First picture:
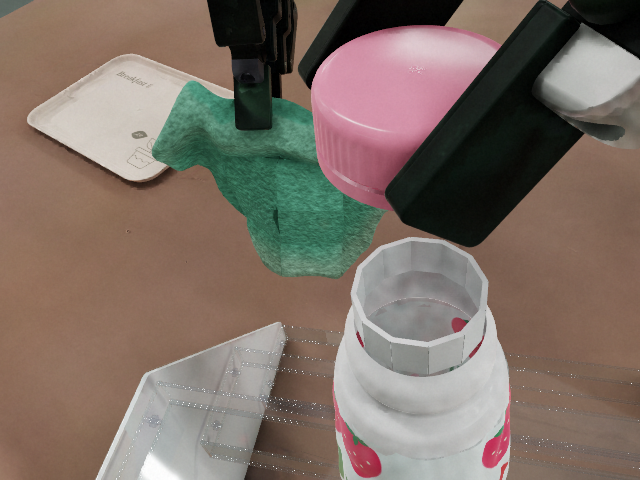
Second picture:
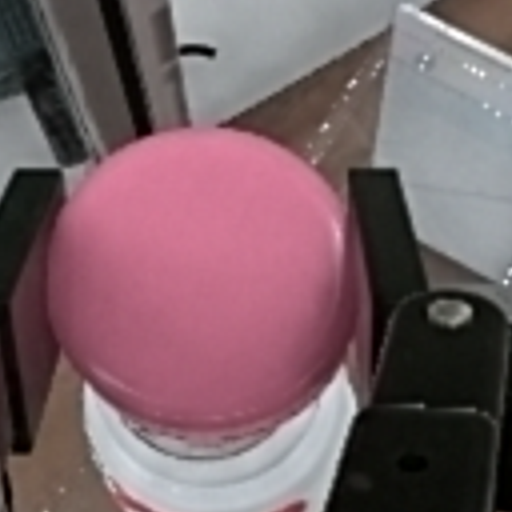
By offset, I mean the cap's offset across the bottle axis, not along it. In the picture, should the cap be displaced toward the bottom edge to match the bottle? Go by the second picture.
No

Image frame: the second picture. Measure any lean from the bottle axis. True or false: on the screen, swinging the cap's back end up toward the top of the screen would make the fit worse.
False

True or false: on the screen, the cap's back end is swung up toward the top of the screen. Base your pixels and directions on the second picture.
False

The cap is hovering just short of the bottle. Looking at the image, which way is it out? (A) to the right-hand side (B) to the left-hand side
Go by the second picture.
A

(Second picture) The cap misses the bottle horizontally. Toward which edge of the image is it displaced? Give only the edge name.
right

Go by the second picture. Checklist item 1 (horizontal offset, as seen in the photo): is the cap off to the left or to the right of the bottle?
Right
